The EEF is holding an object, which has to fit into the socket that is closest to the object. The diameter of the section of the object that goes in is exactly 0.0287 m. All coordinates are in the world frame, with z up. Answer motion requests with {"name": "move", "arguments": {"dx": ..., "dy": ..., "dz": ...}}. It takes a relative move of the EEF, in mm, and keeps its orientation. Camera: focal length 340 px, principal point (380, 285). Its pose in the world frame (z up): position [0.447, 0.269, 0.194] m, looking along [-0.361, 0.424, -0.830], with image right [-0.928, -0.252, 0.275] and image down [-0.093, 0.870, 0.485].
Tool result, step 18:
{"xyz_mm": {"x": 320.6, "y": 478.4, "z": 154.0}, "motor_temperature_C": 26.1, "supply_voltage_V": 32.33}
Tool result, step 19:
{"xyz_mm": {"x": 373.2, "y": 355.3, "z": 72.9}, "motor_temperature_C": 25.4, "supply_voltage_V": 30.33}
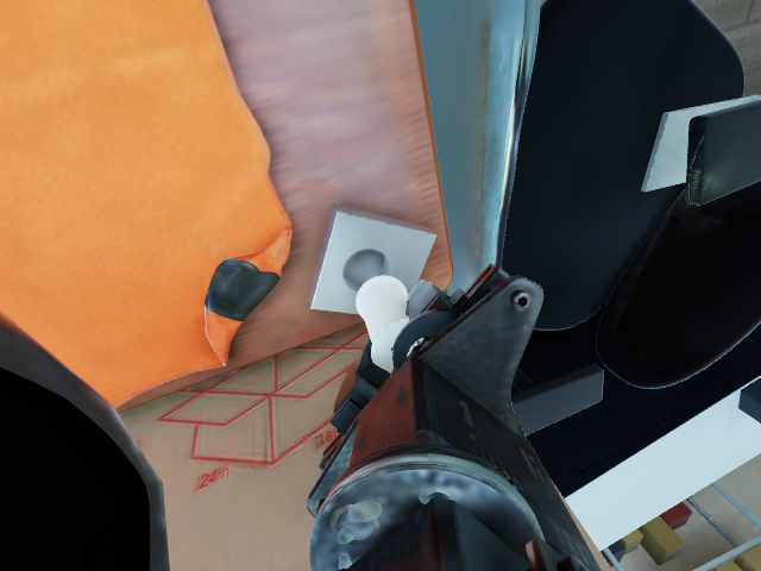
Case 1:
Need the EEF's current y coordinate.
355.3 mm
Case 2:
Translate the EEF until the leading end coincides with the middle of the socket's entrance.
{"name": "move", "arguments": {"dx": 2.3, "dy": -2.8, "dz": -27.3}}
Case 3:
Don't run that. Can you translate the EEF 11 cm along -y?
{"name": "move", "arguments": {"dx": 0.0, "dy": -110.0, "dz": 0.0}}
